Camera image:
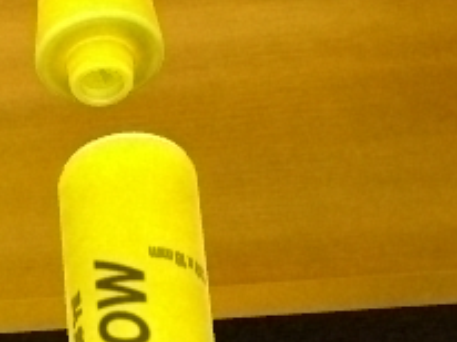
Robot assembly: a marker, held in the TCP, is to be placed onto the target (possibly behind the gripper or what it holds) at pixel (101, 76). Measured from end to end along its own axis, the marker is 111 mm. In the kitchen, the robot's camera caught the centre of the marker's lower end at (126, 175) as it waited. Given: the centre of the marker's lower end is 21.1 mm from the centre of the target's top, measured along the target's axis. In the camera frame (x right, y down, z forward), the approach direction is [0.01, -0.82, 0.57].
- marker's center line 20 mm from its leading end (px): (137, 295)
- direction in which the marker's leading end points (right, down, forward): [0.02, -0.83, 0.56]
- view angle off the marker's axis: 49°
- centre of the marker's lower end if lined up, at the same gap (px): (112, 189)
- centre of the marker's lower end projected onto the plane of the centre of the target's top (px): (114, 62)
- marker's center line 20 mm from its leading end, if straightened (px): (138, 294)
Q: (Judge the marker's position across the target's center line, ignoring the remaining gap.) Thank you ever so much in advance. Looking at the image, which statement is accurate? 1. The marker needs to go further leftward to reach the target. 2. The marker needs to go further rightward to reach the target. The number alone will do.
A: 1
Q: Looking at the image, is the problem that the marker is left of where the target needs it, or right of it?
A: It's right of it.
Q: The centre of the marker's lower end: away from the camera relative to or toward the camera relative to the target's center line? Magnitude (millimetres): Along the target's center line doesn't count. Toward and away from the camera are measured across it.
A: toward, 3 mm
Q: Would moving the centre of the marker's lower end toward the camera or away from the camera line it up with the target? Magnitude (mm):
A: away, 3 mm
